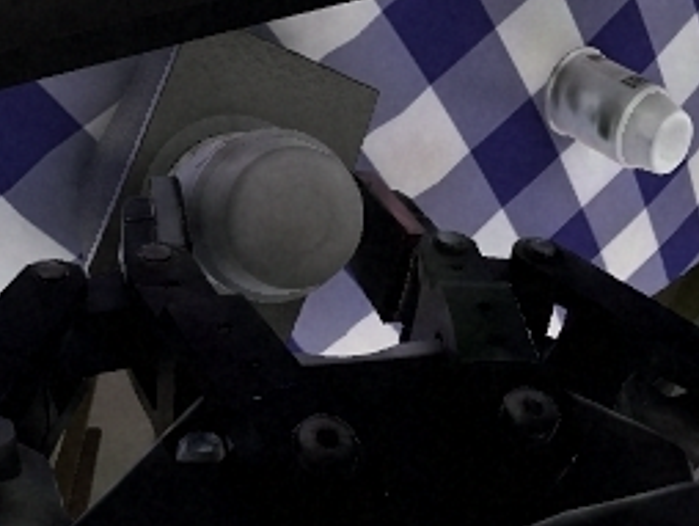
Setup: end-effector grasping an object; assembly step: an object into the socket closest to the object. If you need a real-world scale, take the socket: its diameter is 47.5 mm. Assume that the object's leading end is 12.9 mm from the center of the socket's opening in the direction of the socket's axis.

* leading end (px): (237, 210)
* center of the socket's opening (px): (233, 208)
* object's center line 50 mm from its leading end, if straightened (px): (295, 219)
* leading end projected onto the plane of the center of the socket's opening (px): (226, 209)

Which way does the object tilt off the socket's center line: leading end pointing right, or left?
right

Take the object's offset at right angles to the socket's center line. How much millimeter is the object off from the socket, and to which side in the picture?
2.2 mm to the left

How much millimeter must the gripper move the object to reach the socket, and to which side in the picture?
2.2 mm to the right

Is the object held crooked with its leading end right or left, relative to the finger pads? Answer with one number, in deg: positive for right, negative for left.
0
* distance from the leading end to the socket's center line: 2.2 mm
